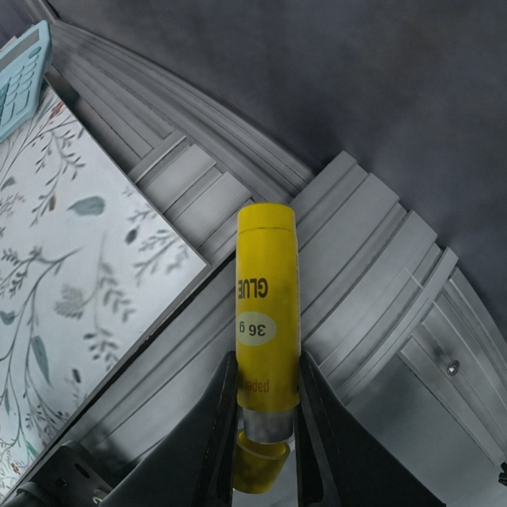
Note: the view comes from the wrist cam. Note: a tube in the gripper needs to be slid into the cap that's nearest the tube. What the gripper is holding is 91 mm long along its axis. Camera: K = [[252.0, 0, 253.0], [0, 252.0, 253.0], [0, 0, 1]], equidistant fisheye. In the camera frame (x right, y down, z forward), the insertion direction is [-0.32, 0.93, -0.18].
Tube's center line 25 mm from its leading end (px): (268, 378)
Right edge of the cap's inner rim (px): (285, 450)
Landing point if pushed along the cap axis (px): (261, 448)
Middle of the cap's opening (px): (262, 442)
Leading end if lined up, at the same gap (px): (268, 428)
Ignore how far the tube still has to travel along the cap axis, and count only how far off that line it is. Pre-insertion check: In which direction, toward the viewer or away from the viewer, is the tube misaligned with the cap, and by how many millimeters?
Toward the viewer, 5 mm
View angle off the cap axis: 61°
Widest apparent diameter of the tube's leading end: 49 px
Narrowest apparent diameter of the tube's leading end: 21 px
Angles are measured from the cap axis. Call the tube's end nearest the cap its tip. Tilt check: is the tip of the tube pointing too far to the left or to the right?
right
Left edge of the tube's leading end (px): (244, 432)
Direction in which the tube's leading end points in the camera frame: [0.01, 0.97, -0.24]
